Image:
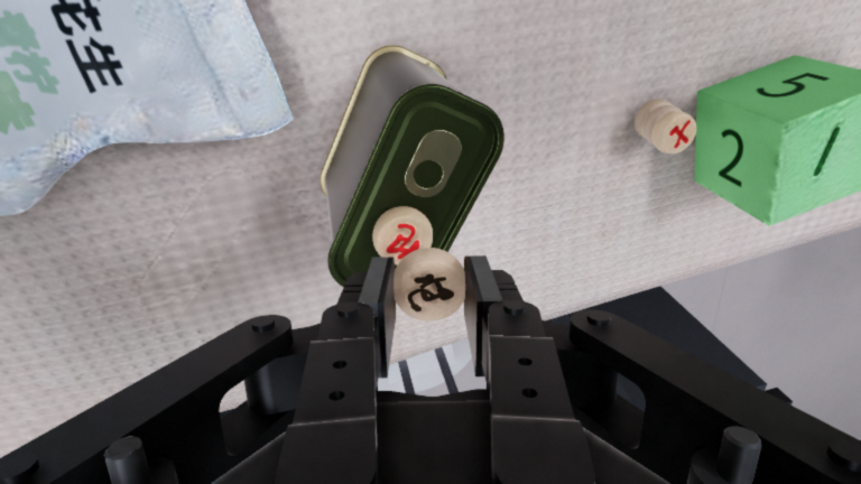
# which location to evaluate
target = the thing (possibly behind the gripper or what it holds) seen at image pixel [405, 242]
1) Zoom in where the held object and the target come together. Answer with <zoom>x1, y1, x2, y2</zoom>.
<zoom>340, 170, 510, 340</zoom>
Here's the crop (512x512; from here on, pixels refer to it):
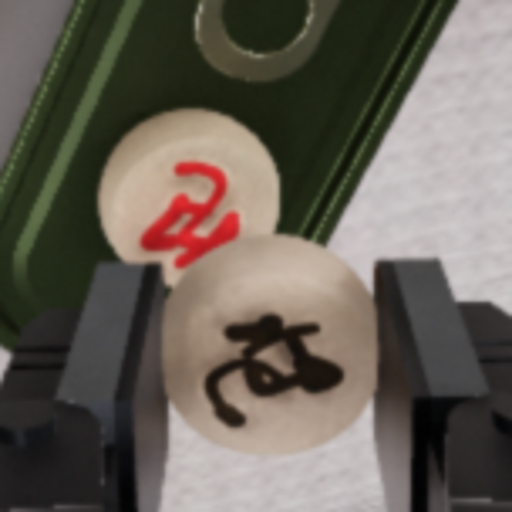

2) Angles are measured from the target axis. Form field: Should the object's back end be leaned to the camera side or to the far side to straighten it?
The back end should be leaned 5° to the far side.

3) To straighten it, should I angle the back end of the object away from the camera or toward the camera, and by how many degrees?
Away from the camera, 5 degrees

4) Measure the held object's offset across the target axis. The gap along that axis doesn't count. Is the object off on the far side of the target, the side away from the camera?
No

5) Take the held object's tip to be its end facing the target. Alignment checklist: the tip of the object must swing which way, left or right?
left

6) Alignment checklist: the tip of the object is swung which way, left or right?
right

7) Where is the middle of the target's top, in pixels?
[196, 217]

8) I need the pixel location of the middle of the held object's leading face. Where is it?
[269, 321]

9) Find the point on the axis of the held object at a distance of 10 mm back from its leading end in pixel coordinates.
[270, 372]

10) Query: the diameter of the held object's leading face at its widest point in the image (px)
211 px

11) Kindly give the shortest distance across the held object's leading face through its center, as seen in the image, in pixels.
177 px

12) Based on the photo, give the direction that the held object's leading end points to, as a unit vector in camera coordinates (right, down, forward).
[-0.02, -0.49, 0.87]

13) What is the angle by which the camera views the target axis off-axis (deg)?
32 degrees

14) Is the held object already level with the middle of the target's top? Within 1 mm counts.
No

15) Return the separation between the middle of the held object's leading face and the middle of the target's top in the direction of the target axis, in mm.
35.4 mm

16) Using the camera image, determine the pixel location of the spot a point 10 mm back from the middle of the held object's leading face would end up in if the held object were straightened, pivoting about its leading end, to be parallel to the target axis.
[290, 373]

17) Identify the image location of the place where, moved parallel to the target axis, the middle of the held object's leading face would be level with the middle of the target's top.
[209, 171]
